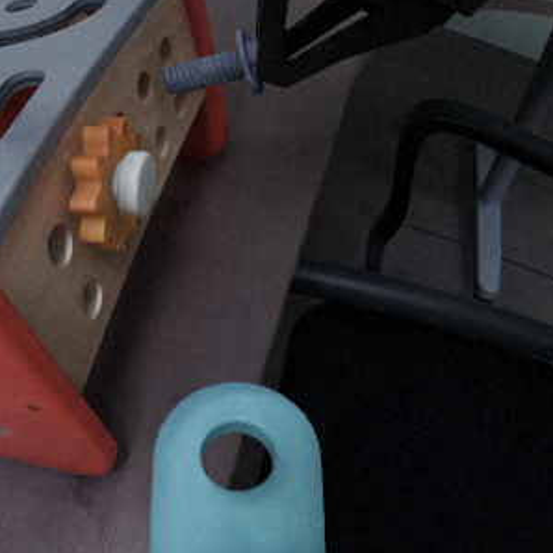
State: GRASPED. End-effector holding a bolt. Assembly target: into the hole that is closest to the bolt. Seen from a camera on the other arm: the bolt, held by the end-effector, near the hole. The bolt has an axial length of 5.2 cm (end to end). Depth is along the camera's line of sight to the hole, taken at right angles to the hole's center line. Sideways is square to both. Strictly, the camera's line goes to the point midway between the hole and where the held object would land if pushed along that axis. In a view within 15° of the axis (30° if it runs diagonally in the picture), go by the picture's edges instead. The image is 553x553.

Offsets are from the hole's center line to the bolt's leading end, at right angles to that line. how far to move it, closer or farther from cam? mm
closer, 5.9 mm

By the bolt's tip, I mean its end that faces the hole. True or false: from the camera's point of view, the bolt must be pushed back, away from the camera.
False
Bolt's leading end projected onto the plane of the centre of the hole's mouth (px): (149, 82)

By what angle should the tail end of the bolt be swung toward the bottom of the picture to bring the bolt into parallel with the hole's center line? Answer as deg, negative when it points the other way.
13

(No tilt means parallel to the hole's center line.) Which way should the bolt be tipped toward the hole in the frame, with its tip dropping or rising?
rising
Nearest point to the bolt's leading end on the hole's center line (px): (162, 87)
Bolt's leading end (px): (166, 81)
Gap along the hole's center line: 8.5 mm
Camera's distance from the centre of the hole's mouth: 29.9 cm
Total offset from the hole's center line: 6.5 mm
